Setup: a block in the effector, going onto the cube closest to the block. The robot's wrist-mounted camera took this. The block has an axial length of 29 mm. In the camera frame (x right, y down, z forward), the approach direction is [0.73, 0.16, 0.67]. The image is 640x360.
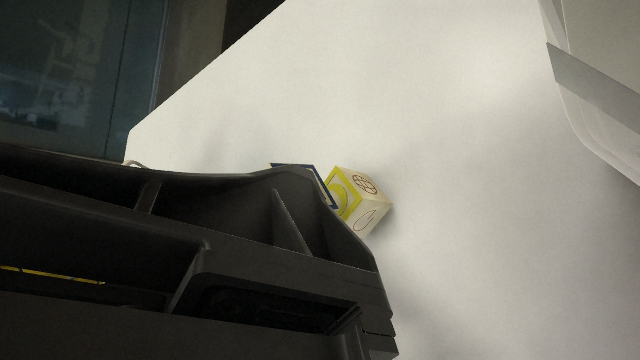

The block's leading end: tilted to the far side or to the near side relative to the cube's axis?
far side
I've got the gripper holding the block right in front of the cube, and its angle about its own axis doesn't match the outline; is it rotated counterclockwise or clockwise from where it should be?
It's rotated 12° clockwise from where it should be.
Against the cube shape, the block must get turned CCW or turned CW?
CCW
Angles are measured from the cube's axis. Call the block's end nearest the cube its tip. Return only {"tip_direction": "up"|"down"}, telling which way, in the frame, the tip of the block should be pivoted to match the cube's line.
{"tip_direction": "down"}
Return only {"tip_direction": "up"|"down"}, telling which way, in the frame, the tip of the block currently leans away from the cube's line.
{"tip_direction": "up"}
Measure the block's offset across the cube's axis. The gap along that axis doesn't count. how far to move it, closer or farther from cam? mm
farther, 2.0 mm
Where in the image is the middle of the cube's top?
(334, 200)
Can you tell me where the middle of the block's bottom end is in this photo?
(310, 202)
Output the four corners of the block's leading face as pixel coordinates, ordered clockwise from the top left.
(313, 163), (340, 209), (307, 240), (285, 196)
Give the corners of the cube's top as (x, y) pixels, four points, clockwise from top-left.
(335, 164), (362, 198), (332, 237), (310, 201)
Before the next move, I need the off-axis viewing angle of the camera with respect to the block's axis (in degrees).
45
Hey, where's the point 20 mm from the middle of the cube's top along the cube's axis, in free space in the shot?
(307, 195)
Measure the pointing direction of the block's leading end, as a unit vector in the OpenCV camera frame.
[0.68, -0.01, 0.73]
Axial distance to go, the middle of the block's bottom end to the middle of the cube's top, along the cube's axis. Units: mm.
18.9 mm
